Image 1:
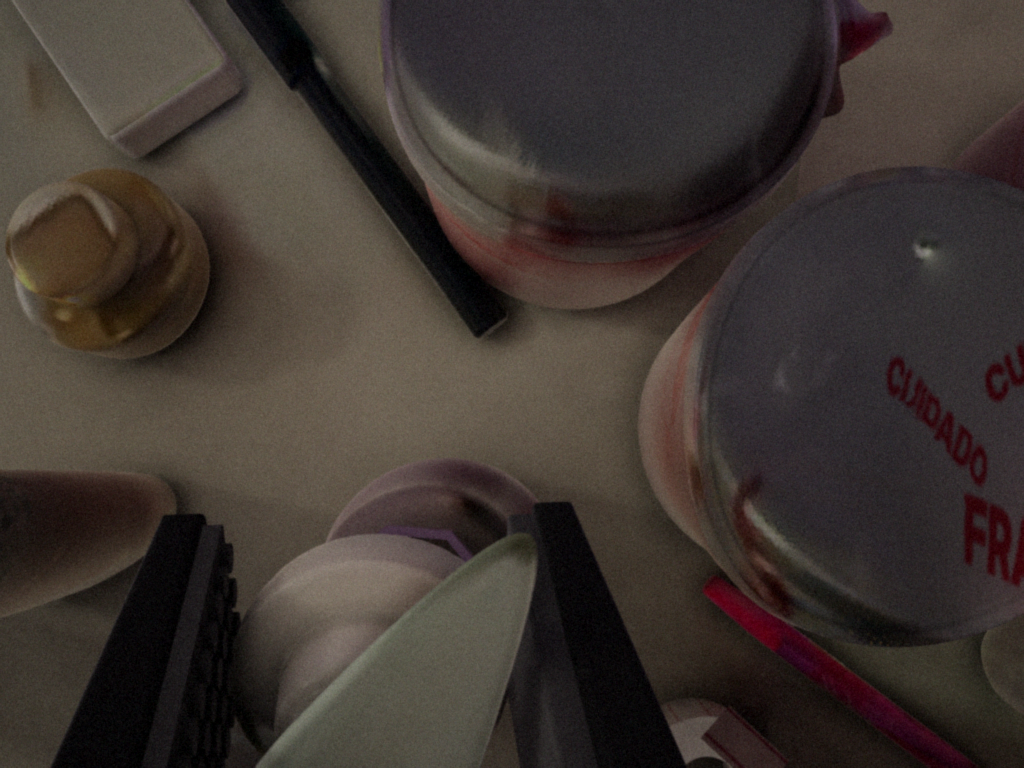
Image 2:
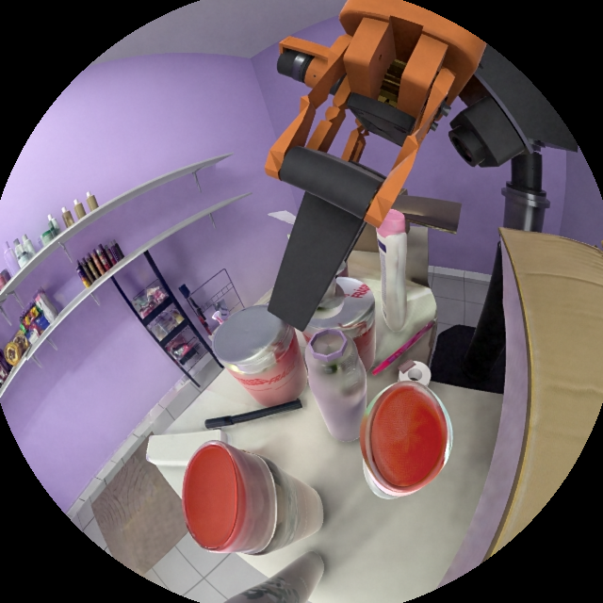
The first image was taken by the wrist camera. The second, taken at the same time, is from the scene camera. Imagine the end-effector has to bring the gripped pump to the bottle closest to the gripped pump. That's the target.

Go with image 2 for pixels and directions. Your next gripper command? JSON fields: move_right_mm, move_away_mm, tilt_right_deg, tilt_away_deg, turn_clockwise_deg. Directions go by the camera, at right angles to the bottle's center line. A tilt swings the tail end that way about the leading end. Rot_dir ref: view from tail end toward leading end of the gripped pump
{"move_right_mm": 0.2, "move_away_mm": 0.0, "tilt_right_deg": -22, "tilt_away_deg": 7, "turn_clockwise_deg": 0}
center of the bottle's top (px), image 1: (411, 609)
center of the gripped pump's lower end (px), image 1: (379, 649)
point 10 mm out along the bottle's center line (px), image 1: (404, 618)
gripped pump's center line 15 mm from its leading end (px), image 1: (372, 729)
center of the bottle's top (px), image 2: (327, 341)
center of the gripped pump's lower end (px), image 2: (315, 299)
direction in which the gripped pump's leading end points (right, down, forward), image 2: [-0.13, 0.75, 0.65]
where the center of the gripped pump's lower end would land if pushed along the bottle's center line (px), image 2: (327, 341)
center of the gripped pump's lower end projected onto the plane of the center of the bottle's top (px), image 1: (410, 608)
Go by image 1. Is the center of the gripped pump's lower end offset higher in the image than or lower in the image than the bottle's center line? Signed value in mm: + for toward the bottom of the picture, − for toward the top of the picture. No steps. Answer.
0
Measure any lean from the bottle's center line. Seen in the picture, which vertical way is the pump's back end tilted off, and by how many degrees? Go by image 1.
Down, 22.2°
